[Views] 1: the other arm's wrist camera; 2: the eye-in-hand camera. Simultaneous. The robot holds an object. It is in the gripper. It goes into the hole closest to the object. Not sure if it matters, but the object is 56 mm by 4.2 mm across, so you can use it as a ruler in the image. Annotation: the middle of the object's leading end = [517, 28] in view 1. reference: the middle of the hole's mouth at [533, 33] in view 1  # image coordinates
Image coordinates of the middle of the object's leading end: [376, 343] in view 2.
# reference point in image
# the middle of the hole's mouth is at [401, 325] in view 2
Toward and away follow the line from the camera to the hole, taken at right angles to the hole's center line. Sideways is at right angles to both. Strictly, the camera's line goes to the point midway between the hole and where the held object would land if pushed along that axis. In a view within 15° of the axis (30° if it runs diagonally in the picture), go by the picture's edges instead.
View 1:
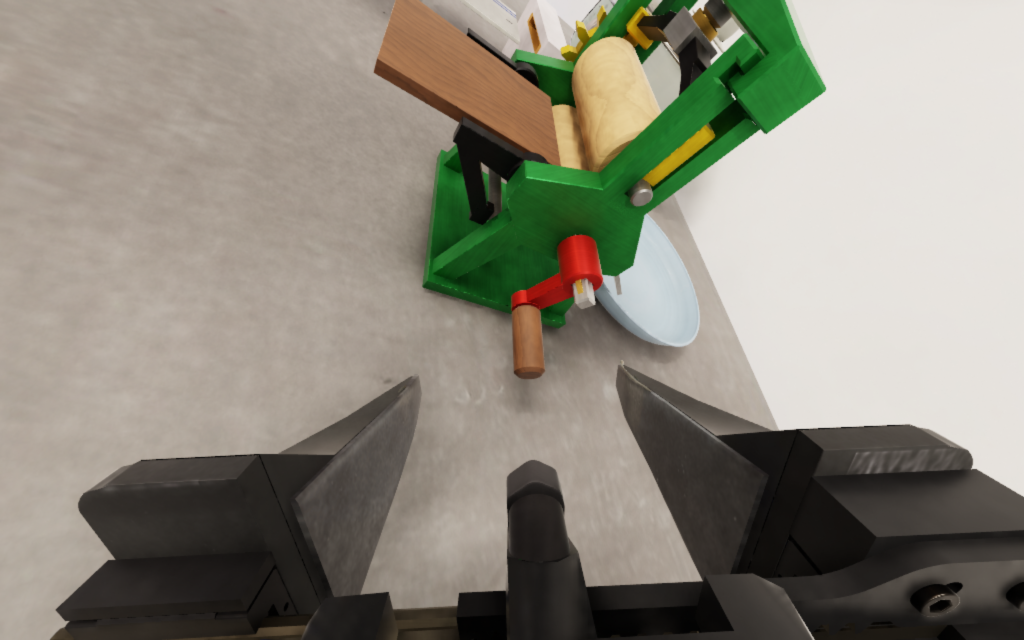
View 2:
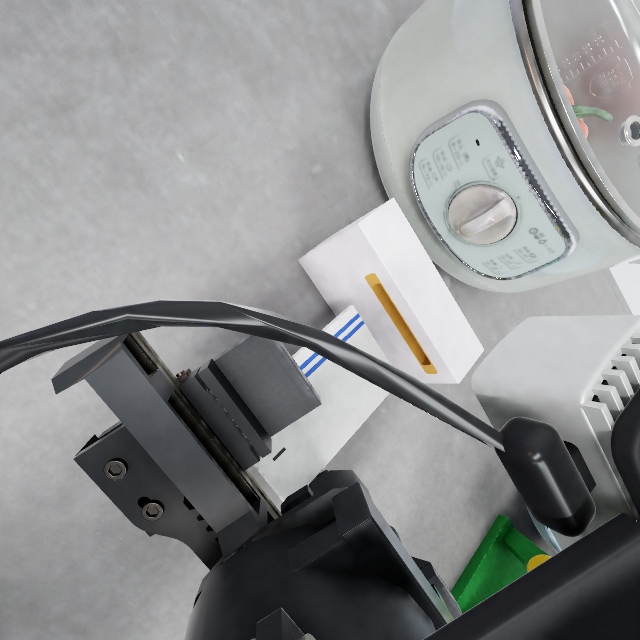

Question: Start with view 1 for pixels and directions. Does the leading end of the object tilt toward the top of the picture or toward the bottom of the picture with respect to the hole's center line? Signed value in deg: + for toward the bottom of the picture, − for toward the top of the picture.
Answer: -1
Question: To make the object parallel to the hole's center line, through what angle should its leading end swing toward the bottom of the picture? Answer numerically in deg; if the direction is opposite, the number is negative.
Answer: 1
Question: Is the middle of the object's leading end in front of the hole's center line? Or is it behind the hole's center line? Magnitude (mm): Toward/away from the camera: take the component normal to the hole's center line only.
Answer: Behind, 3 mm
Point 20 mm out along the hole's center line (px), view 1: [519, 21]
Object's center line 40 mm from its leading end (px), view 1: [485, 4]
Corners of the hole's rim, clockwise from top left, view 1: [532, 15], [539, 44], [535, 51], [528, 23]
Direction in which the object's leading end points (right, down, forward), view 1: [0.83, 0.16, 0.54]
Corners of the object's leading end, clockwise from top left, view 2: [350, 306], [354, 305], [401, 379], [396, 378]
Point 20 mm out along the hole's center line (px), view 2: [382, 345]
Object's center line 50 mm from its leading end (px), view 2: [319, 400]
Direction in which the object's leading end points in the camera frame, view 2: [0.67, -0.58, 0.47]
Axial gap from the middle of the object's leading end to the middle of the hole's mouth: 18 mm
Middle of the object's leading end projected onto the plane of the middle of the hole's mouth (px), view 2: [393, 325]
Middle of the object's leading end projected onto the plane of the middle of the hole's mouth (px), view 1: [530, 39]
